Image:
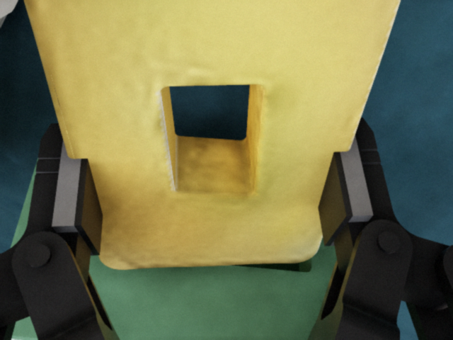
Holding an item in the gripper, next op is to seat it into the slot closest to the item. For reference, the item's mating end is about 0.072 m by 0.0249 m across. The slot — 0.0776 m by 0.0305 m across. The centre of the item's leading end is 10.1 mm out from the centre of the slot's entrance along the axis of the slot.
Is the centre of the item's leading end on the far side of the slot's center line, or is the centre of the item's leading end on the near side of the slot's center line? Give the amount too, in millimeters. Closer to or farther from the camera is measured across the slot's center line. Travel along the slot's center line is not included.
near side, 8.7 mm
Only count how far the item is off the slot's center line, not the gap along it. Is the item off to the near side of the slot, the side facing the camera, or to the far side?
near
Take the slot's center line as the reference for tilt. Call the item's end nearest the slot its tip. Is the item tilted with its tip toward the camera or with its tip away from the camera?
It's tilted 18° with its tip toward the camera.
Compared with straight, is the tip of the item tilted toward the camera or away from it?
The tip is tilted 18° toward the camera.
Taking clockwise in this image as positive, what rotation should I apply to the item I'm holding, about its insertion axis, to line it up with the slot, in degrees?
+10°
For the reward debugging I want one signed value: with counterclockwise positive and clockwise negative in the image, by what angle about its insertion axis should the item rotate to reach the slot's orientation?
-10°
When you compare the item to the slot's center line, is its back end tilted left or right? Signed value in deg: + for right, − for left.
6
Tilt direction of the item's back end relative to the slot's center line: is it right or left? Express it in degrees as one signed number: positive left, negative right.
-6
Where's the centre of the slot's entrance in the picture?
[210, 223]
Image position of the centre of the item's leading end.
[209, 238]
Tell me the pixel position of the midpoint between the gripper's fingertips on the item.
[209, 121]
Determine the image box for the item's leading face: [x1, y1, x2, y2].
[113, 207, 305, 272]
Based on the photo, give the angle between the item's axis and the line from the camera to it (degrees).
35°
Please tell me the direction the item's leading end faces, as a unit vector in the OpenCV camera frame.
[-0.04, 0.69, 0.73]
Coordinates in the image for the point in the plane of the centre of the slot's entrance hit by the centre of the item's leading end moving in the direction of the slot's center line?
[210, 245]
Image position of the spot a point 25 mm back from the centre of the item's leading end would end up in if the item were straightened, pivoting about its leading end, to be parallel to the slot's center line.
[205, 214]
